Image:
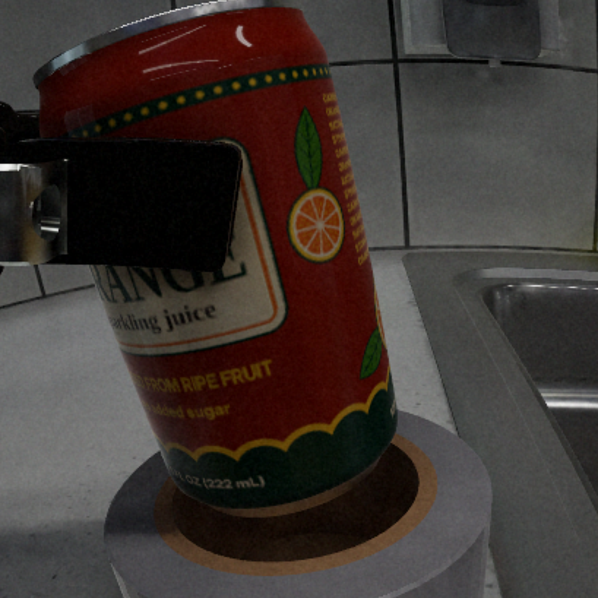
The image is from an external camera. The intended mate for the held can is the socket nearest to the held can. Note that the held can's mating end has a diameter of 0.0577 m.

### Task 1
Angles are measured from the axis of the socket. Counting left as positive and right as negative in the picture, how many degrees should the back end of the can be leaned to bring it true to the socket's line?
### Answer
-6.9°
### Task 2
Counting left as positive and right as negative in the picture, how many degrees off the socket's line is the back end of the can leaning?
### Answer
6.9°
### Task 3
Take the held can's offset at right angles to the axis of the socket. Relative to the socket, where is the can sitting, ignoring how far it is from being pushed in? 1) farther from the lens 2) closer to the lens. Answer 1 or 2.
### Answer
1
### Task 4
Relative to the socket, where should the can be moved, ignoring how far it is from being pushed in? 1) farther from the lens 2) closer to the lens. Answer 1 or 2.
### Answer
2
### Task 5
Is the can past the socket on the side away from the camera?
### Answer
Yes
